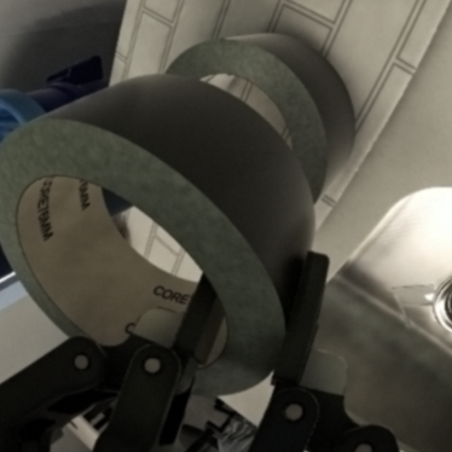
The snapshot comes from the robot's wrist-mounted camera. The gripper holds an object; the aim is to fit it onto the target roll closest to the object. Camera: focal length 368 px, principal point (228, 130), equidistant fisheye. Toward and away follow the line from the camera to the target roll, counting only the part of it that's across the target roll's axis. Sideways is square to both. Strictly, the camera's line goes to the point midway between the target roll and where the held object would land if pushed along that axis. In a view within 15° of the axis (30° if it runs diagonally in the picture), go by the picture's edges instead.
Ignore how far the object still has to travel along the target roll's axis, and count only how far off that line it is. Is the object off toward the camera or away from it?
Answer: toward
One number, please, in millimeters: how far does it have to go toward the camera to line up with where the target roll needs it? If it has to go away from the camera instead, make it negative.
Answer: -11.4 mm
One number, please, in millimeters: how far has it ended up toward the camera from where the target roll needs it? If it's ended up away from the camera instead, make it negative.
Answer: +11.4 mm
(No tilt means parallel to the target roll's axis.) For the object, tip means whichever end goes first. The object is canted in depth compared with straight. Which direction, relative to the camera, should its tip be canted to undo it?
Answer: Toward the camera
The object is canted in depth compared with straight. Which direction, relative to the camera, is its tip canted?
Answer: Away from the camera
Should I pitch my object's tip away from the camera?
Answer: No.
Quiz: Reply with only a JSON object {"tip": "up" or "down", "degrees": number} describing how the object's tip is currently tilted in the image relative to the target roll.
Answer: {"tip": "up", "degrees": 10}
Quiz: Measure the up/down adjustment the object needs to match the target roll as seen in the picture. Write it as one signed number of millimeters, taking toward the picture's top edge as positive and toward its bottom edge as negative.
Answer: +14.2 mm
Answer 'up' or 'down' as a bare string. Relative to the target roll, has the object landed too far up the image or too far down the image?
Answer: down
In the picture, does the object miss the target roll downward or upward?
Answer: It misses downward in the picture.
